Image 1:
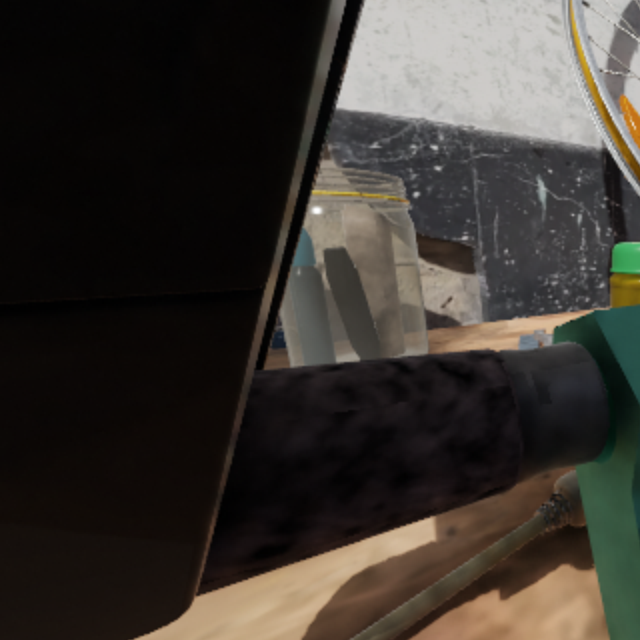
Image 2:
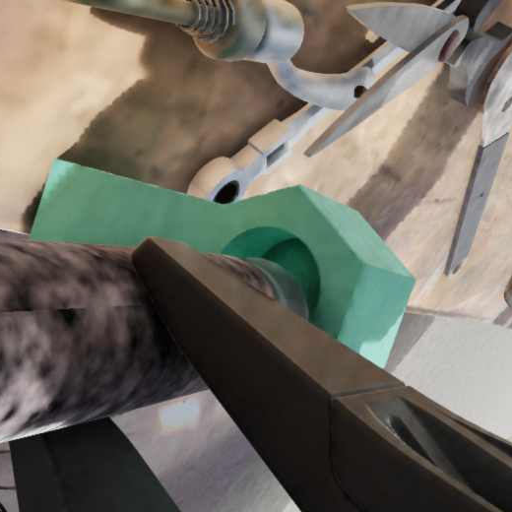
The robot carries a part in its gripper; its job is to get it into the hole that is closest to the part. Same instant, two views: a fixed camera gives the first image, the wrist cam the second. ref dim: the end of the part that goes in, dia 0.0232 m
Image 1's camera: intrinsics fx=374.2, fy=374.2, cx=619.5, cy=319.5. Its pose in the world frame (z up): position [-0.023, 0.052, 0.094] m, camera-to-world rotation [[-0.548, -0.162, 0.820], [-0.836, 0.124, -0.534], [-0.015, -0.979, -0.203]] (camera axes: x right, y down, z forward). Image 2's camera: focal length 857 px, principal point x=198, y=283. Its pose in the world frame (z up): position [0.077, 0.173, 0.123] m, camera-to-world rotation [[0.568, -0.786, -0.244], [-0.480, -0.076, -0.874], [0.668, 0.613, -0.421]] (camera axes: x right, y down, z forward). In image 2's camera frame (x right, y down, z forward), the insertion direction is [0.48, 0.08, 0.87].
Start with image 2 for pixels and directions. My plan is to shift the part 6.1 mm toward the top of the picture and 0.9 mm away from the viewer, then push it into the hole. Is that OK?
Not yet. Tilt the part's rear end 4 deg toward the top of the picture, pivoting on its leading end. Then make that move, and guide it straight in.

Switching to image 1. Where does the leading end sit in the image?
x=580, y=399

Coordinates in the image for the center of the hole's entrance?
x=586, y=405

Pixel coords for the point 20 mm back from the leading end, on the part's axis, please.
x=472, y=423

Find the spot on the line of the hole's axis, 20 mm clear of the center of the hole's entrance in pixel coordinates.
x=488, y=432

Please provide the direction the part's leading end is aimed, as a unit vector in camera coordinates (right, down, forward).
[0.81, -0.07, 0.58]

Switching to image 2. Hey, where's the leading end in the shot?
x=255, y=315

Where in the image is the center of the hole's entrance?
x=263, y=285

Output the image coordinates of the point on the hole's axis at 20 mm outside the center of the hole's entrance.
x=217, y=277

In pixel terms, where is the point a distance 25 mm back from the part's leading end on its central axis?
x=195, y=320

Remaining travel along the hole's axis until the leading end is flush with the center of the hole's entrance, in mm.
3.6 mm

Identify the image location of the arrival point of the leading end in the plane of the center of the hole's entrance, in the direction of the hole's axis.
x=263, y=316

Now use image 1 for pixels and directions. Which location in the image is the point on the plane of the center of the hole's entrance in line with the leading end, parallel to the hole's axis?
x=597, y=395
